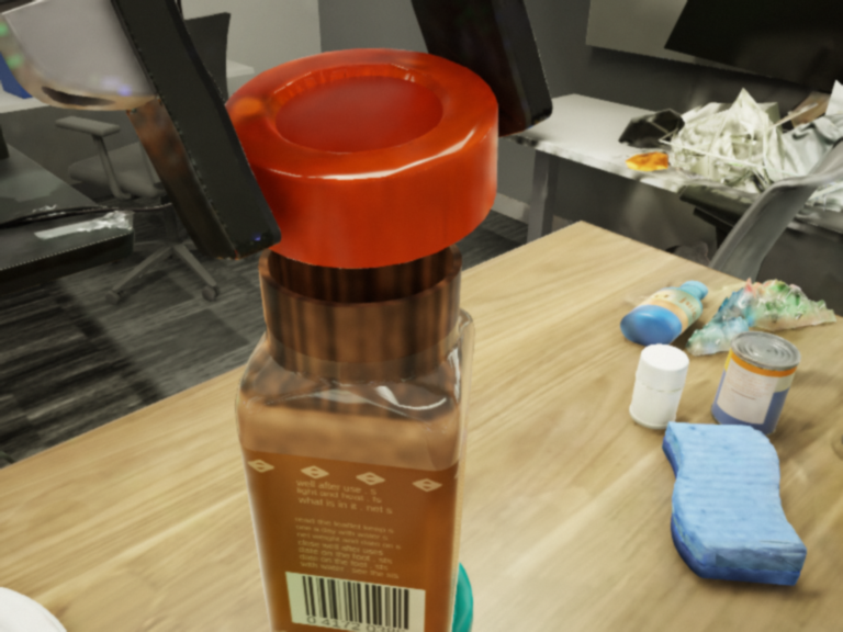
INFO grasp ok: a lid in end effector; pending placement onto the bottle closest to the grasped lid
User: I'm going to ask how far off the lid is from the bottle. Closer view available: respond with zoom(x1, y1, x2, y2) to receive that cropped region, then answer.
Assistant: zoom(190, 0, 660, 470)
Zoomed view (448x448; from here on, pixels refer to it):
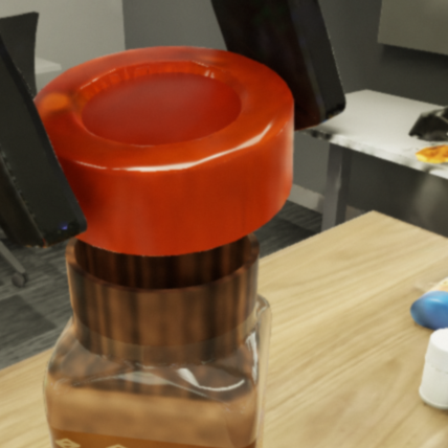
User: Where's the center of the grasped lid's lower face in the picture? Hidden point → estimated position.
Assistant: [168, 177]
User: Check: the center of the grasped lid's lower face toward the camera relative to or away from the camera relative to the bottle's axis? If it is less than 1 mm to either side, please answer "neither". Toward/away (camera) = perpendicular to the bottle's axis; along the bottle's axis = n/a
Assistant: toward
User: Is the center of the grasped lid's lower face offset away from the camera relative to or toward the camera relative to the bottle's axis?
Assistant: toward
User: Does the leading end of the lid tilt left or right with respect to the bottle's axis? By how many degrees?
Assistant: right, 4°
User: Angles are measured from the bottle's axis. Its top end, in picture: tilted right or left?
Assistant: left
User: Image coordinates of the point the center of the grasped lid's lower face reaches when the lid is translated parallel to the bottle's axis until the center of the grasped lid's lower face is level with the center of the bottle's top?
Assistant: [170, 249]
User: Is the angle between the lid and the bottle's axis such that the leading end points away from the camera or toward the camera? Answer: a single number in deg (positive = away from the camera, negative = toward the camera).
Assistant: 13
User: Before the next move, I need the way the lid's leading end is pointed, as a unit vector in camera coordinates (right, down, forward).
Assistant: [0.03, 0.71, 0.70]
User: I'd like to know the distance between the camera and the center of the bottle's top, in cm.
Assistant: 12.8 cm
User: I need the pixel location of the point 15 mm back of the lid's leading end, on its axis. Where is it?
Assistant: [160, 100]
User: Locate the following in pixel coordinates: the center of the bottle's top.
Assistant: [162, 245]
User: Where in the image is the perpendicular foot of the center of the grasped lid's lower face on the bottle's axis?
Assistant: [159, 173]
